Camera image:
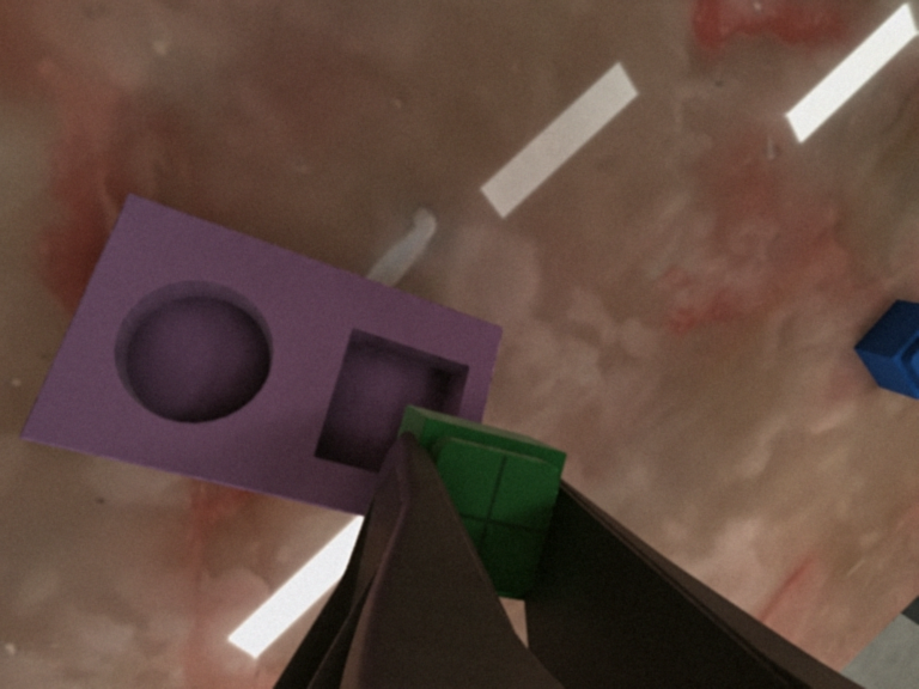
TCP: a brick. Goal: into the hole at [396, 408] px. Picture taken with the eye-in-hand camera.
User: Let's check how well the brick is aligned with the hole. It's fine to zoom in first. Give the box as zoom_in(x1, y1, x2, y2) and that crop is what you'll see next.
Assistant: zoom_in(180, 199, 670, 689)
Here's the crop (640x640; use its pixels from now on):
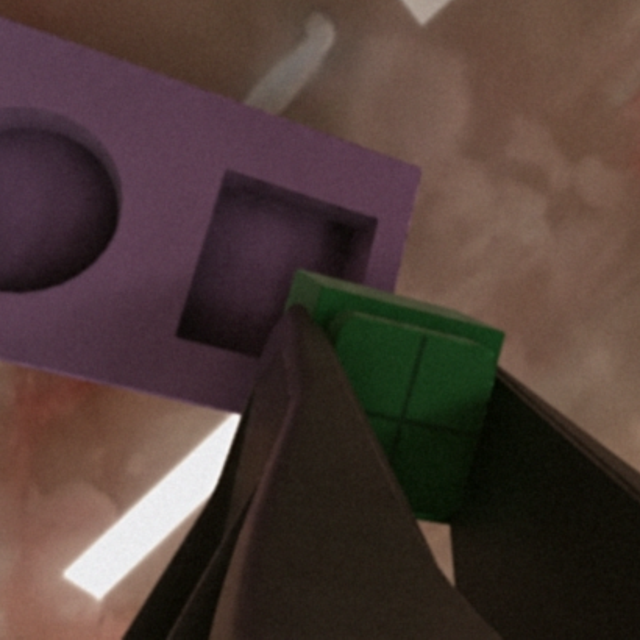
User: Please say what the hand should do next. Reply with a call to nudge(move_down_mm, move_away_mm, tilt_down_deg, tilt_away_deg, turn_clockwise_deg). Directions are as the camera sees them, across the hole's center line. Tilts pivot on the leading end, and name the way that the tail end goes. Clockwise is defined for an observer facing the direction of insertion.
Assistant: nudge(-19.1, -9.9, -12, 4, 2)
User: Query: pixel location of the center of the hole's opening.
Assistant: (283, 274)
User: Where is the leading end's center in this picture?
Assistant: (355, 376)
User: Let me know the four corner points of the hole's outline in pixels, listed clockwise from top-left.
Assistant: (225, 168), (378, 218), (340, 379), (174, 336)
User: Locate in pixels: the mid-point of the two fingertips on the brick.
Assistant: (375, 343)
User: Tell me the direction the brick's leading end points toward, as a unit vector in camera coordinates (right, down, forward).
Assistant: [-0.29, -0.03, 0.96]
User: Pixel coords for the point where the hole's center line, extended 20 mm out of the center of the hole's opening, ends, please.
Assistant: (314, 265)
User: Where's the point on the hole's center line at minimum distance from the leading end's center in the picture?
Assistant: (300, 269)
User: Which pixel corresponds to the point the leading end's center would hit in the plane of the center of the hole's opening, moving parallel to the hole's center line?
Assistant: (334, 373)
